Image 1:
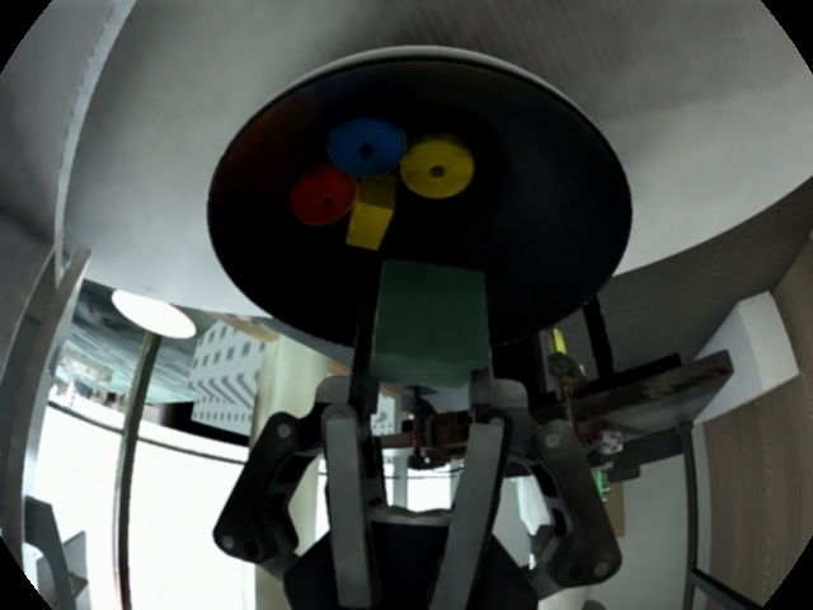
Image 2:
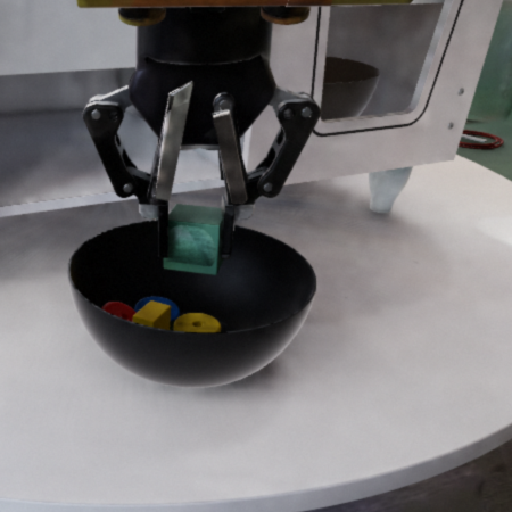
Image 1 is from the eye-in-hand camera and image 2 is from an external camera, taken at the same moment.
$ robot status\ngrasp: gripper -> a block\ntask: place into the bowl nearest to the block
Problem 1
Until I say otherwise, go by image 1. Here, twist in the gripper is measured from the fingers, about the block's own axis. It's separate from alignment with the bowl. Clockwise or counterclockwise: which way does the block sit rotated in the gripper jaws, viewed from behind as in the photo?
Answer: Clockwise
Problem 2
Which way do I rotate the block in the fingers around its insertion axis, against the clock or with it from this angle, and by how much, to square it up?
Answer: Against the clock, 14°
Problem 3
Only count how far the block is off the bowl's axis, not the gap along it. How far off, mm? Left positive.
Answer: -2.8 mm
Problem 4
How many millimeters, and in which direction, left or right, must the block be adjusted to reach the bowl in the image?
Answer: 2.8 mm, left
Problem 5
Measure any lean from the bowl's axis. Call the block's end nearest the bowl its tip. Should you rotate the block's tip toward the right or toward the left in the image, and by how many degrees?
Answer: Toward the left, 2°
